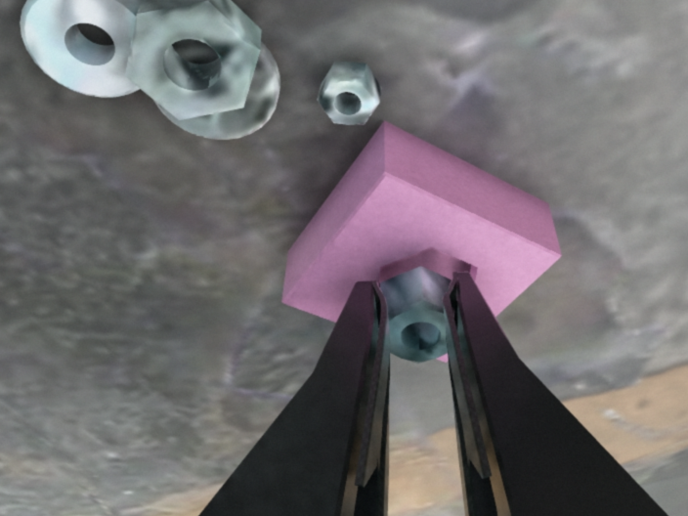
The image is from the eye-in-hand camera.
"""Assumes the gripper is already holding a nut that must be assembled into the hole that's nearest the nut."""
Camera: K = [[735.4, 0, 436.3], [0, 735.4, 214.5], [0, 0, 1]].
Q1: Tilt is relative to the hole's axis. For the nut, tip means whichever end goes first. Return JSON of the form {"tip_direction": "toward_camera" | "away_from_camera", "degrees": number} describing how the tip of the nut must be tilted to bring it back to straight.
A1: {"tip_direction": "toward_camera", "degrees": 4.0}

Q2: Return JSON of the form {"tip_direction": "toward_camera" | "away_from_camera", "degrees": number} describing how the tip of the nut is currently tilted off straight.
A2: {"tip_direction": "away_from_camera", "degrees": 4.0}

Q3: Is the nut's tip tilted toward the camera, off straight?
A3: No.

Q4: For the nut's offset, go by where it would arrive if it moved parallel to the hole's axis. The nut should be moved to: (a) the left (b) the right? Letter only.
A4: b
